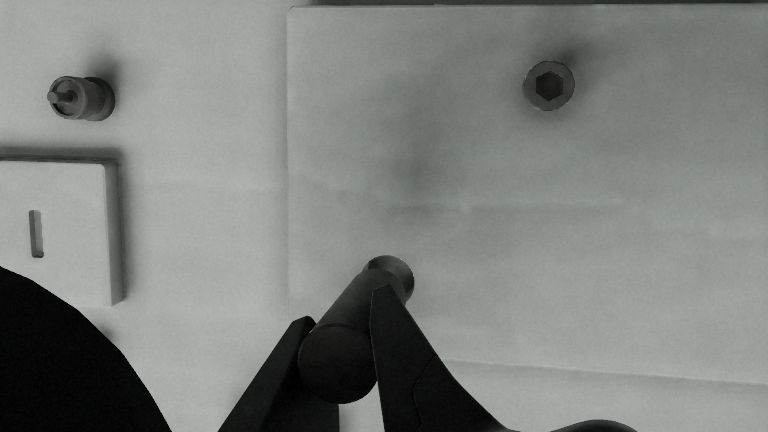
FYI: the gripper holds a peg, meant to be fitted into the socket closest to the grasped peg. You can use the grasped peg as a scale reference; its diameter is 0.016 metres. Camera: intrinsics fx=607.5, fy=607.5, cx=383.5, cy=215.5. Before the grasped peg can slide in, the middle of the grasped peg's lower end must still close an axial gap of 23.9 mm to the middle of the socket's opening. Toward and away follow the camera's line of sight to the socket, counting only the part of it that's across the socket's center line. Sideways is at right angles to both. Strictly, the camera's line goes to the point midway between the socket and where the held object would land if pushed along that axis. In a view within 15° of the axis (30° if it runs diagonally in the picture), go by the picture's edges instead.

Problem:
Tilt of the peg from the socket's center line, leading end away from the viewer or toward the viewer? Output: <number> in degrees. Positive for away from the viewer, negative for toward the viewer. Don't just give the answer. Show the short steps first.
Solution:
If it were straight, the peg would be seen about 19° from end-on
It's seen about 17° from end-on
Its back end leans 19 - 17 = 2° toward the viewer, so its leading end points away from the viewer
Answer: 2

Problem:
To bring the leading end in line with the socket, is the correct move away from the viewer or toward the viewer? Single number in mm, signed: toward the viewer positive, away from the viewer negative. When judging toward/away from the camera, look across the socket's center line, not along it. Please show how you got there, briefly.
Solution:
Leading end at [376, 297], socket at [387, 282]
Gap along the axis ≈ 23.9 mm
Pushed straight in, it lands at [389, 275]
Its miss has a component of 7.1 px toward the viewer
Scale that way ≈ 3.12 px/mm
Offset = 7.1 / 3.12 = 2.3 mm
Answer: -2.3

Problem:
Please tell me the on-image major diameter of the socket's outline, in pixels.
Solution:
55 px

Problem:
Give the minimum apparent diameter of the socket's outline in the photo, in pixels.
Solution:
52 px

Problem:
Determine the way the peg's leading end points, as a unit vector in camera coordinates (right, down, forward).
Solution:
[0.14, -0.13, 0.98]

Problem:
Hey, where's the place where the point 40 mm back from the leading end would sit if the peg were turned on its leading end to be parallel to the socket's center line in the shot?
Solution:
[345, 352]
